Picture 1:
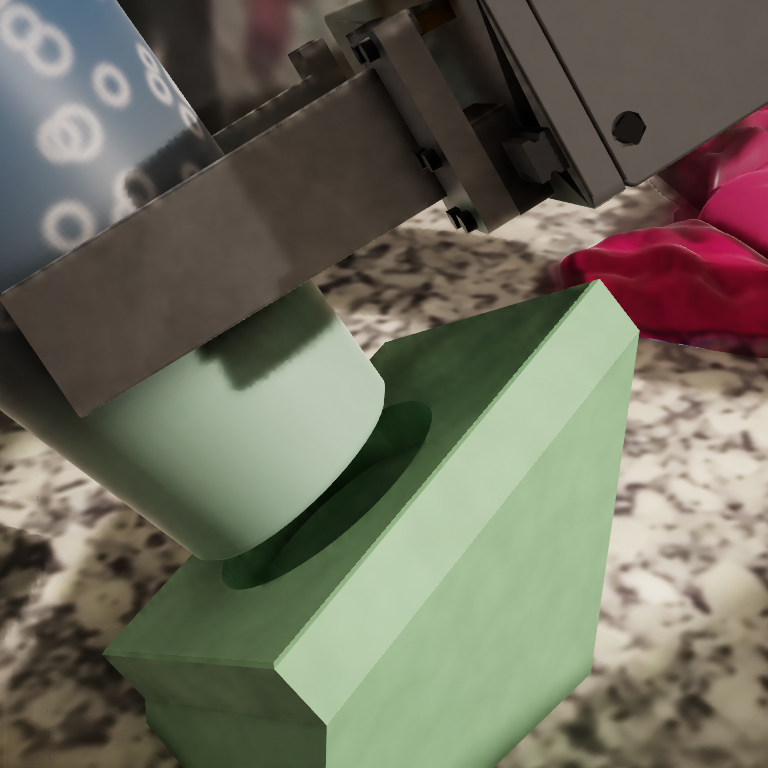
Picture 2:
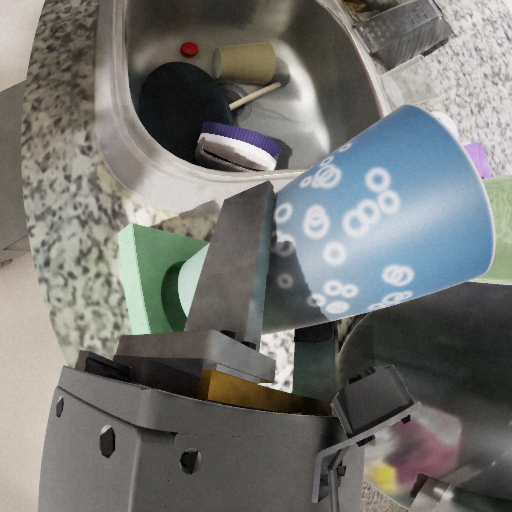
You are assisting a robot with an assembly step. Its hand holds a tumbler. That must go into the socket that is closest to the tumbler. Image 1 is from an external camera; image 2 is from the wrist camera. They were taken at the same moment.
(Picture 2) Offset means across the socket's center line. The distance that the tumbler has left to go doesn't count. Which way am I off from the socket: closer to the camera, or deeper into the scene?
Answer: Deeper into the scene.
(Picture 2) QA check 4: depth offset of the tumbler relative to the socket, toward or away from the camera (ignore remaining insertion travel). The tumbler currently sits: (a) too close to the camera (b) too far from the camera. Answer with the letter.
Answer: b
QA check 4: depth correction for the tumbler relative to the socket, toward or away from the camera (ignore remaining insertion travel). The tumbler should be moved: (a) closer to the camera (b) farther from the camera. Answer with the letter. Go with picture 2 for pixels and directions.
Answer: a
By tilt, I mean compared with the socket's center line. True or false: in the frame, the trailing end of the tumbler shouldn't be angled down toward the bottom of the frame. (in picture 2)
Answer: False
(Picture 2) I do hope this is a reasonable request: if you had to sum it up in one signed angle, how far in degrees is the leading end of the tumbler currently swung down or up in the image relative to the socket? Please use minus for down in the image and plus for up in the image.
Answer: -2°
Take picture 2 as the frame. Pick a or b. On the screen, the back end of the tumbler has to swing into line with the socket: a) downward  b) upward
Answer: a
